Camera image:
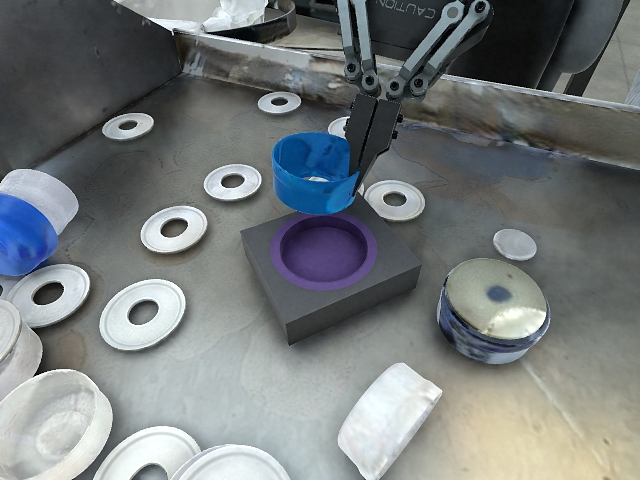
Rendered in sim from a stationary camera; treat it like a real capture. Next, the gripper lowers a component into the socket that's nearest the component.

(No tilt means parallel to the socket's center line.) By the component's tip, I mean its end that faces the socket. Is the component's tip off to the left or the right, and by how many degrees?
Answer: The left, 7°
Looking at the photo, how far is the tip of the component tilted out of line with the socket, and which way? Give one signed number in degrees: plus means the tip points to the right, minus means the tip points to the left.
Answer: -7°
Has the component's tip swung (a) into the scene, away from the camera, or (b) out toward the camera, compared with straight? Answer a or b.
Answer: b
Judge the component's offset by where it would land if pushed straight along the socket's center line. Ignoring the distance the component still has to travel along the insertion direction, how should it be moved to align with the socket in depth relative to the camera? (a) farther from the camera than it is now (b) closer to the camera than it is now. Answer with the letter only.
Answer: b
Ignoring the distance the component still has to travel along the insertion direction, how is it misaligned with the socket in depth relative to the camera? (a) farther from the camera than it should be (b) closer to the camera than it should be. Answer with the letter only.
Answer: a
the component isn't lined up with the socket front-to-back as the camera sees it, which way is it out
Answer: back, away from the camera
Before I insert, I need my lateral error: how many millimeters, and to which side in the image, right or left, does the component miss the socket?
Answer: 4.8 mm, left
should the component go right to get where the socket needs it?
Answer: yes
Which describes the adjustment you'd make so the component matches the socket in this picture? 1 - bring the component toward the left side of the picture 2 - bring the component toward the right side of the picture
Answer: 2
